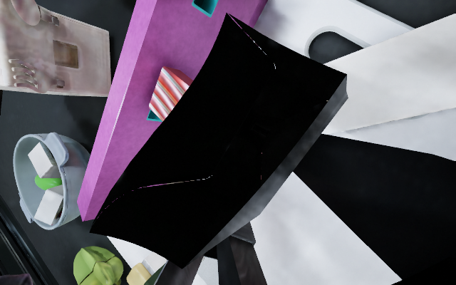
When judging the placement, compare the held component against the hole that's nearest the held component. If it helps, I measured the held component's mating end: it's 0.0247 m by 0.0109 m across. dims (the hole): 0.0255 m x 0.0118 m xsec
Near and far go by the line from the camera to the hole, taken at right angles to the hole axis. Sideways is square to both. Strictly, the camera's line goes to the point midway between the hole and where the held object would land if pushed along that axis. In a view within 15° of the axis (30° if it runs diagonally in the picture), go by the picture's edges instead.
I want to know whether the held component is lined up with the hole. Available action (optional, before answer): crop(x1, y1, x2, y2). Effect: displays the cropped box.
crop(100, 10, 220, 130)
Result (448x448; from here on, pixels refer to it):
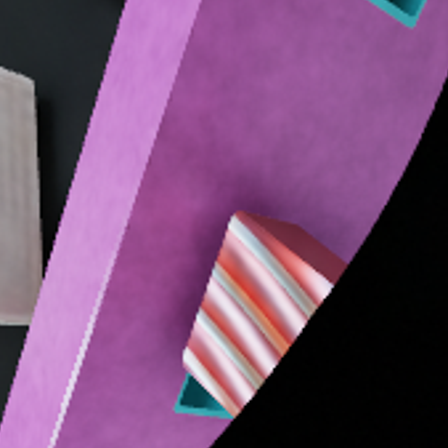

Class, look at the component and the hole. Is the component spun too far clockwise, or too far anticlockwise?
anticlockwise

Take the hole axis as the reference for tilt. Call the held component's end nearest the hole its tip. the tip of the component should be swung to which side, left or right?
right

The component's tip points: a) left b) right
a

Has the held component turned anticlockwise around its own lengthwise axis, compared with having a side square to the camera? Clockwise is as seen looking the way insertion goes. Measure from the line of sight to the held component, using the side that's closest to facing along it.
Yes

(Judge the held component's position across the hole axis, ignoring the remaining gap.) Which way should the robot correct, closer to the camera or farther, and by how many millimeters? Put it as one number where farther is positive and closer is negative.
+9.1 mm

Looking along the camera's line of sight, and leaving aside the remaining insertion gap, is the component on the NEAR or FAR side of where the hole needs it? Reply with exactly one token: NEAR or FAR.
NEAR

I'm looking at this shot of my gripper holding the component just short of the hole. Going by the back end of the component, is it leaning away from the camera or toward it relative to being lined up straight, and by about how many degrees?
Away from the camera, 8°

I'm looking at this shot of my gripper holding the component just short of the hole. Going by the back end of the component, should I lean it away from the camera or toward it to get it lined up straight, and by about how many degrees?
Toward the camera, 8°
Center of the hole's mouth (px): [240, 341]
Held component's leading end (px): [236, 292]
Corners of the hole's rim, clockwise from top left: [236, 257], [302, 277], [243, 413], [178, 405]
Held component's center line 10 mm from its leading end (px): [276, 328]
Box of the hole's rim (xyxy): [178, 257, 302, 413]
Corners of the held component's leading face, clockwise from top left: [233, 205], [294, 220], [238, 366], [178, 364]
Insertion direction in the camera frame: [-0.59, -0.61, 0.53]
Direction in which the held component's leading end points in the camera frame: [-0.69, -0.60, 0.40]
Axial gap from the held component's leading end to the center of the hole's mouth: 2.5 mm
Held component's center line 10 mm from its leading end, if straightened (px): [266, 326]
